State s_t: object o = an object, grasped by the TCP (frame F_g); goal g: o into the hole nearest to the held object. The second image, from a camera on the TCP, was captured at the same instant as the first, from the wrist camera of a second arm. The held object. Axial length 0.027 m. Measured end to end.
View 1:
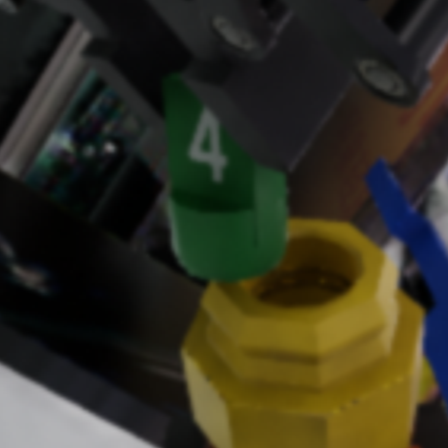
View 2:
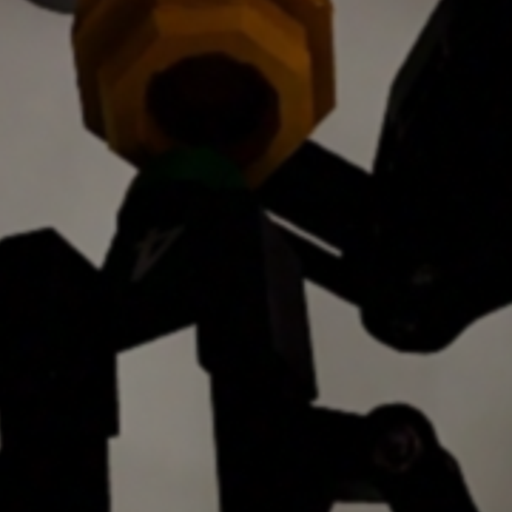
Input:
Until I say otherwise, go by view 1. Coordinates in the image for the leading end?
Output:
(231, 259)
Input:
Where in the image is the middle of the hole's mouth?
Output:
(299, 266)
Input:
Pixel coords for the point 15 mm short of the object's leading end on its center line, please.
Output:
(225, 162)
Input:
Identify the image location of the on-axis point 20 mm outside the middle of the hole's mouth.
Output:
(291, 149)
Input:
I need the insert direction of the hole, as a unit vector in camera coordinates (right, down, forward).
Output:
[0.08, 0.80, 0.60]
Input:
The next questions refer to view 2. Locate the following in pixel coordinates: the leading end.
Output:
(193, 195)
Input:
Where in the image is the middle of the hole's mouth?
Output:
(207, 116)
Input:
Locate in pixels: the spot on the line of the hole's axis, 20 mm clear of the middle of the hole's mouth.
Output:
(211, 204)
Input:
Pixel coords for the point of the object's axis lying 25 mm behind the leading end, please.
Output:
(161, 299)
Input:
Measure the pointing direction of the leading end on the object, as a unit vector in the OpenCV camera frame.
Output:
[0.11, -0.33, 0.94]
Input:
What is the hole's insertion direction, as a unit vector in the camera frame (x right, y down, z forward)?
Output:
[-0.04, -0.44, 0.90]
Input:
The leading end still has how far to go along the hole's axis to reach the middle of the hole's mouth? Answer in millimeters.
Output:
3.8 mm
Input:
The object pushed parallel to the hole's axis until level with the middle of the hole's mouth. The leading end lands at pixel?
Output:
(192, 179)
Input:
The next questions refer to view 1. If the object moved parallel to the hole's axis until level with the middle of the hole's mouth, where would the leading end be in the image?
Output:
(234, 280)
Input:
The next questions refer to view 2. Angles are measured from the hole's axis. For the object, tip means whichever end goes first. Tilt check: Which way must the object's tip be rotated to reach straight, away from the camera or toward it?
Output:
The tip must be rotated 7° toward the camera.
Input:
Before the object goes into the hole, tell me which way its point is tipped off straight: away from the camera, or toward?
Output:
Away
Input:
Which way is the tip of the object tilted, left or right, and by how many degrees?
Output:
Right, 9 degrees
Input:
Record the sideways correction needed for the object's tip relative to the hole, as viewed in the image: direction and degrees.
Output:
Left, 9°
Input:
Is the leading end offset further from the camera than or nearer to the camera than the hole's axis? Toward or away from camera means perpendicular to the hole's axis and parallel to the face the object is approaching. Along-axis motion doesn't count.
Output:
Further
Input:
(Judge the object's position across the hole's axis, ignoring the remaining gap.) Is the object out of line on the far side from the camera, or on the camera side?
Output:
On the far side from the camera, 9.7 mm.
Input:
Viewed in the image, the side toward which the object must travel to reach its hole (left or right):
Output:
Right
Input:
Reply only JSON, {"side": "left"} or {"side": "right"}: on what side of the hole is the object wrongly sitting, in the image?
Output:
{"side": "left"}
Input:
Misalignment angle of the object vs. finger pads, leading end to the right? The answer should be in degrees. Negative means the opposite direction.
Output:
0
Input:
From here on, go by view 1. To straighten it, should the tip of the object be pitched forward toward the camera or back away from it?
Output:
The tip should be pitched back away from the camera.
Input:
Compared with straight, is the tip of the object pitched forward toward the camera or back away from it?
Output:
The tip is pitched forward toward the camera.
